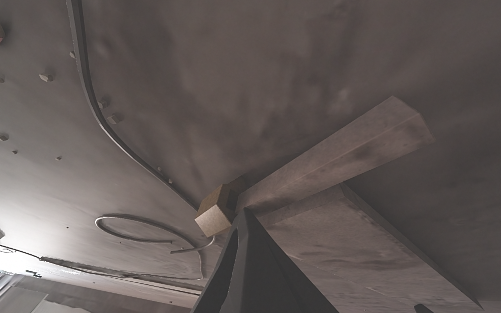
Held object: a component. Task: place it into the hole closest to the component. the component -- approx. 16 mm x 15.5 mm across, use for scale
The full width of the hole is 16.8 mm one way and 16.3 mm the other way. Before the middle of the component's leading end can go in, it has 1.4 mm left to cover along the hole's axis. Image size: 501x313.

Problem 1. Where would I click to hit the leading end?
(244, 207)
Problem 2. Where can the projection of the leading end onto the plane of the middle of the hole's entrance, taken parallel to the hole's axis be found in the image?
(243, 208)
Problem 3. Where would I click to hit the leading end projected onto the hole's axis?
(237, 201)
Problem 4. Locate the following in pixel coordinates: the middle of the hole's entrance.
(236, 201)
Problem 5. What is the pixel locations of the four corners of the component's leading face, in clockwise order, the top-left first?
(238, 194), (253, 203), (251, 221), (234, 213)
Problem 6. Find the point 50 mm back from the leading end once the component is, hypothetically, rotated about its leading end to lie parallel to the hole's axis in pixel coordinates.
(295, 179)
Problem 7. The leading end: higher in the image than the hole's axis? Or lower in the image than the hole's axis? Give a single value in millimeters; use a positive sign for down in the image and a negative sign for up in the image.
7.0
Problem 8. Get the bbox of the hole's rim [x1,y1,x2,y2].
[225, 188, 246, 215]
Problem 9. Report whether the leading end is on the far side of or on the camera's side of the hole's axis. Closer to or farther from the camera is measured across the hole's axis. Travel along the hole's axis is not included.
far side
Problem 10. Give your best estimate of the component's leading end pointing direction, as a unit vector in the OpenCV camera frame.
[-0.61, 0.52, 0.59]
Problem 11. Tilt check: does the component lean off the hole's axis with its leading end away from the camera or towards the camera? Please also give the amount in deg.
away, 1.6°
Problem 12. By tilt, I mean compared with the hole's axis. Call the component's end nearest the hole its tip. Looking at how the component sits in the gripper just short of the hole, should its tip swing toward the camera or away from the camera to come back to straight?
Its tip should swing 1.6° toward the camera.
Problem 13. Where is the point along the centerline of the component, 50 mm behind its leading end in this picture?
(294, 180)
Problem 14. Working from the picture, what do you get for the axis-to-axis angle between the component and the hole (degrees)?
1.8°
